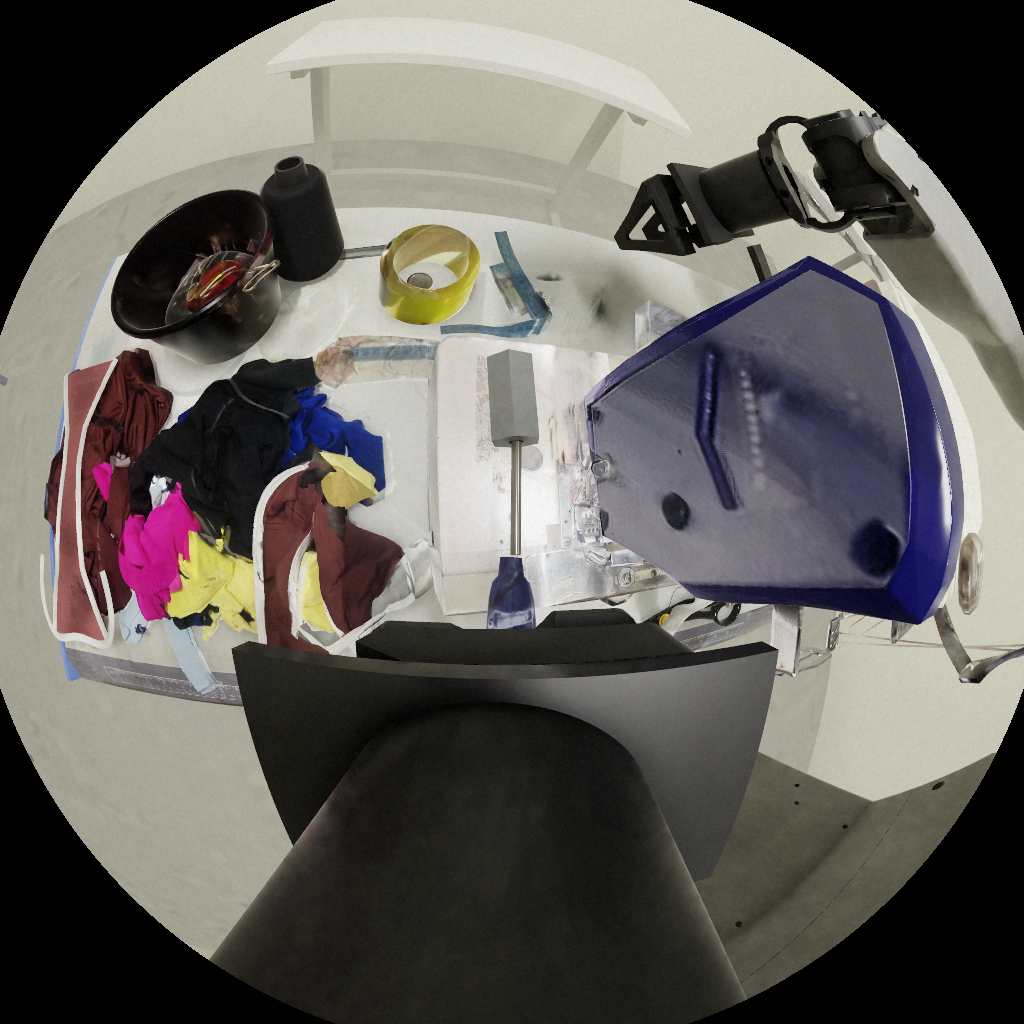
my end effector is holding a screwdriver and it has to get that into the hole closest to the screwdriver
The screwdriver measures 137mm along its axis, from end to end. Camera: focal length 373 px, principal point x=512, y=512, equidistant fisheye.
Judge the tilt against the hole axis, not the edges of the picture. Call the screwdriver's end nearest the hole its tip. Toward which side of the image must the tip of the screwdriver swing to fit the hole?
Left
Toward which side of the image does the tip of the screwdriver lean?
Right
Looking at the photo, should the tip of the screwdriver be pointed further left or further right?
It should be pointed further left.
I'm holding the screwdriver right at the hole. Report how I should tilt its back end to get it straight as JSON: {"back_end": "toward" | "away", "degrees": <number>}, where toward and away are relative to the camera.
{"back_end": "away", "degrees": 6}
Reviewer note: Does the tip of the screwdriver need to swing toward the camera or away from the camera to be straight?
The tip needs to swing 6° toward the camera.
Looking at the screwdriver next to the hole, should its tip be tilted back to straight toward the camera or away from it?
Its tip should be tilted back toward the camera.
